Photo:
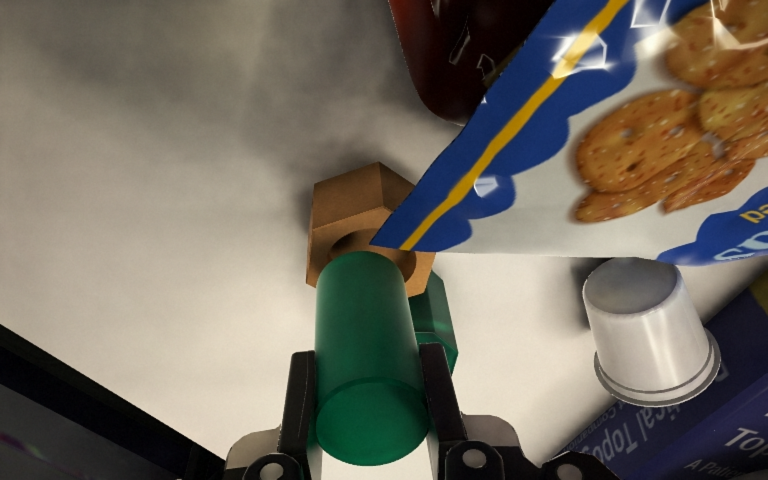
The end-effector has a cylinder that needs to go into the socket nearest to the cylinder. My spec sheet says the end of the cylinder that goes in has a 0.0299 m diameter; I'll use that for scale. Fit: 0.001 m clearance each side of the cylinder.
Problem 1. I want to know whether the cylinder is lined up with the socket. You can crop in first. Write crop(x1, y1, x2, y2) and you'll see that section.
crop(140, 90, 530, 480)
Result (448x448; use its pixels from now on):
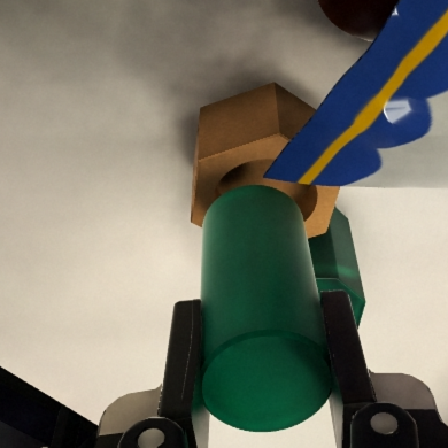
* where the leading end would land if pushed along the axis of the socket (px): [252, 201]
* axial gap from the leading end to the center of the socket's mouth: 11.3 mm
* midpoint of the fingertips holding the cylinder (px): [263, 322]
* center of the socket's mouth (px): [265, 199]
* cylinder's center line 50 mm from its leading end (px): [261, 345]
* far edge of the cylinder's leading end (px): [256, 269]
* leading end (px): [253, 227]
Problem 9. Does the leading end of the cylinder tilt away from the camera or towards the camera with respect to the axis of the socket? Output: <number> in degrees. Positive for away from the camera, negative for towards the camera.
+13
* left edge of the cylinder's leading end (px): [202, 231]
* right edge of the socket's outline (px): [318, 196]
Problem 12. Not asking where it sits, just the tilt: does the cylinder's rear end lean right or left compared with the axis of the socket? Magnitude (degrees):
right, 1°
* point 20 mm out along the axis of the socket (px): [269, 247]
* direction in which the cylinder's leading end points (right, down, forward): [-0.07, -0.46, 0.88]
